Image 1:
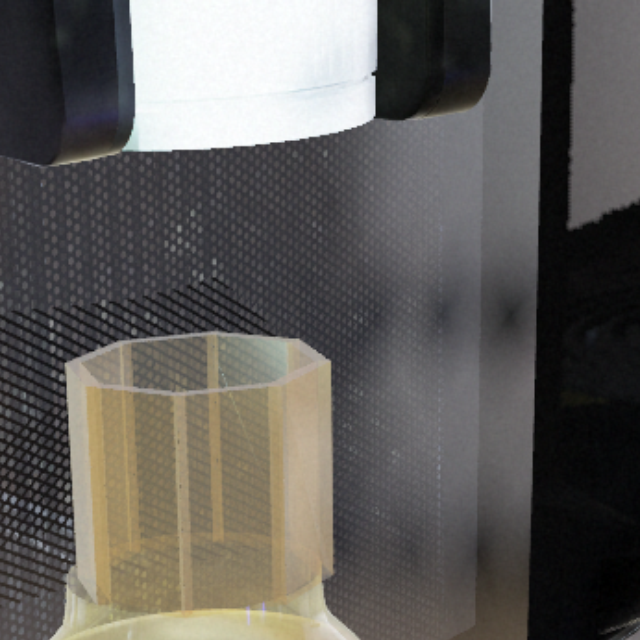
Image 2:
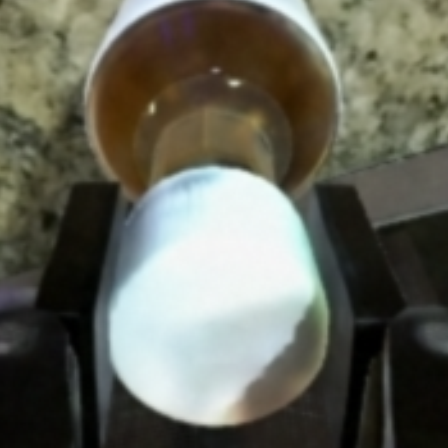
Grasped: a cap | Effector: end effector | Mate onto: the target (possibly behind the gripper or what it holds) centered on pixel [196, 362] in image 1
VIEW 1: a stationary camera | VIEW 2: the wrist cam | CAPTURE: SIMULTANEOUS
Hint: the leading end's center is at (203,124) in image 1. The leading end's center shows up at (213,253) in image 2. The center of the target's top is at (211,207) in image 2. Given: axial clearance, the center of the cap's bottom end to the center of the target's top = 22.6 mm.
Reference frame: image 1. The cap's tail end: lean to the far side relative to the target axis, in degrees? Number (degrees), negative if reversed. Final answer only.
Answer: -1
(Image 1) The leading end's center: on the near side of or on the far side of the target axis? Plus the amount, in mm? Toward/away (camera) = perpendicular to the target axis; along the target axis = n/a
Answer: 3 mm to the near side
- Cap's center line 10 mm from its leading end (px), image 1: (199,10)
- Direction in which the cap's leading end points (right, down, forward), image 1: [0.07, 0.94, 0.33]
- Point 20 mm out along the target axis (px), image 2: (211,263)
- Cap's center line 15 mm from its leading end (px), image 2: (215,306)
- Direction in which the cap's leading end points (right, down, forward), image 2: [-0.03, -0.39, 0.92]
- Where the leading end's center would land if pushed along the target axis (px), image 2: (213,191)
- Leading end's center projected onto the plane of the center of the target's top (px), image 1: (211,369)
